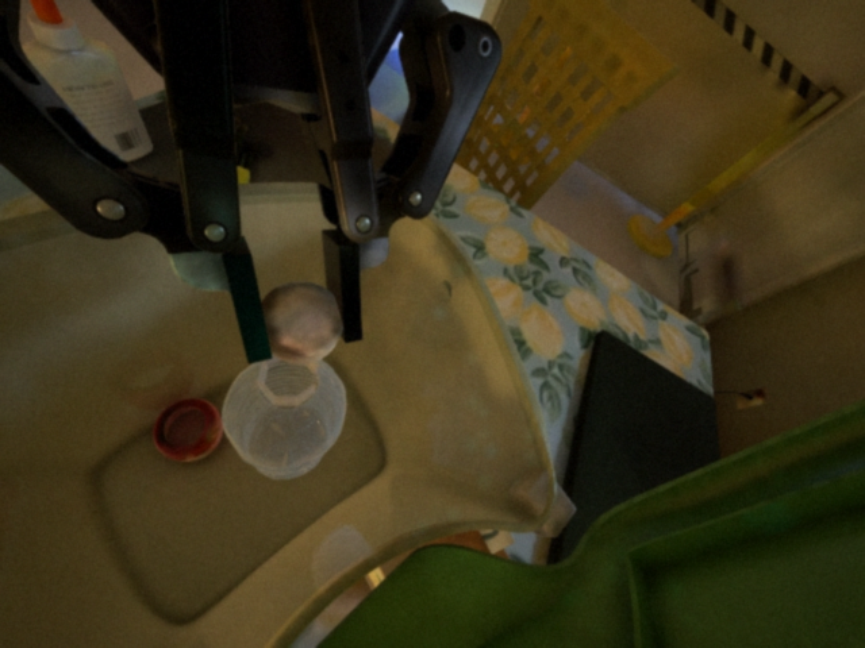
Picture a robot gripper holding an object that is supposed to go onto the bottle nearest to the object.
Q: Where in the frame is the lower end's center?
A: [301, 329]
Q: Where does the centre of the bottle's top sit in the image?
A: [289, 373]
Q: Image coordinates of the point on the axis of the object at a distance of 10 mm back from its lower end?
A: [302, 319]
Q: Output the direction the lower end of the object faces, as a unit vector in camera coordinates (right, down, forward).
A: [-0.39, 0.35, 0.85]
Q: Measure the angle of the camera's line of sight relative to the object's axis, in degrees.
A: 20
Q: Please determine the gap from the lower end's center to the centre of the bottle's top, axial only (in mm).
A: 17
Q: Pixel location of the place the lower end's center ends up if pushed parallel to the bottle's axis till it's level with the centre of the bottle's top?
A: [300, 346]
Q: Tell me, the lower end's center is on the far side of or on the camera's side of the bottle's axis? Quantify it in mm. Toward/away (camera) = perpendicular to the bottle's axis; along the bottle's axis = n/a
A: 12 mm to the far side
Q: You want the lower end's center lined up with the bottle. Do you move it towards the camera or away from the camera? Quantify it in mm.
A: 12 mm towards
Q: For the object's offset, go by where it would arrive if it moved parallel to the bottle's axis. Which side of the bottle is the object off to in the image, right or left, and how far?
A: Right, 4 mm
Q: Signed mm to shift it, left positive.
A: 4 mm
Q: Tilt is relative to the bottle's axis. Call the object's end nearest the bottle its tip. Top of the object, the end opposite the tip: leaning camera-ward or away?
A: Camera-ward
